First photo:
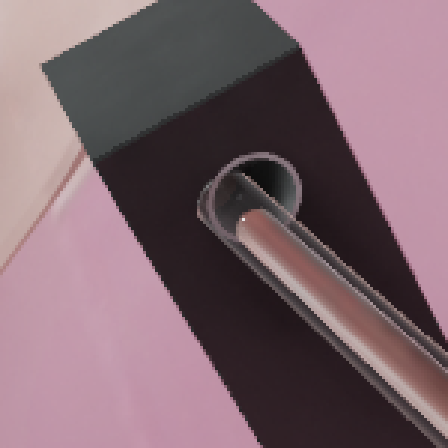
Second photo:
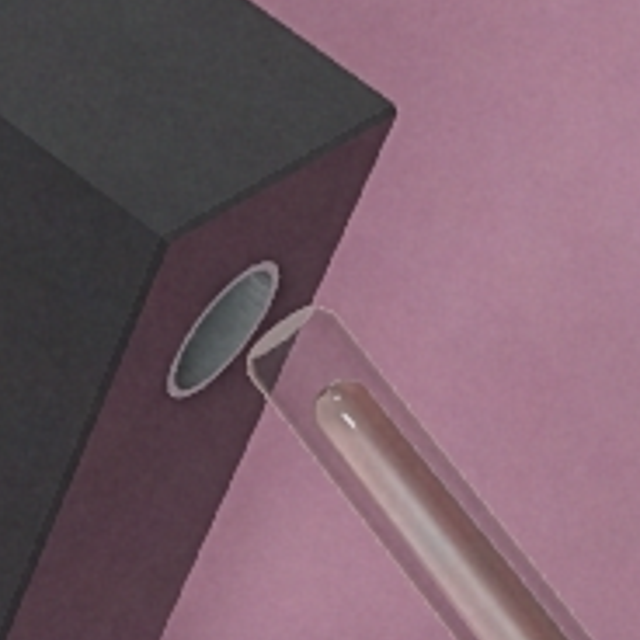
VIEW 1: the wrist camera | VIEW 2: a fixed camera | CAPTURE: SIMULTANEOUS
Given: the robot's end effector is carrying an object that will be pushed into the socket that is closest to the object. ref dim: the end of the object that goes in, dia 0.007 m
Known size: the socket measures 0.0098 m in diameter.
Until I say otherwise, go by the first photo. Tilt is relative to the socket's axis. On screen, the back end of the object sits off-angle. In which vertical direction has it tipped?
Down

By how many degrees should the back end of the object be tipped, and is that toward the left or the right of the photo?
23°, toward the left.

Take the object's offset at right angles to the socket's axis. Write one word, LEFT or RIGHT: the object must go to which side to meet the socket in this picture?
RIGHT

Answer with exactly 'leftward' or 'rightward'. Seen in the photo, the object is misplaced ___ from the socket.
leftward

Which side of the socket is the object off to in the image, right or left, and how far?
Left, 5.6 mm

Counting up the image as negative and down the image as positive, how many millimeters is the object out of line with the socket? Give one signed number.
-3.9 mm

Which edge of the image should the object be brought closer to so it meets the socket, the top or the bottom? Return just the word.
bottom

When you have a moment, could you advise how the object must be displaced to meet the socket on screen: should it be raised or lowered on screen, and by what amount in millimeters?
Lowered, 3.9 mm
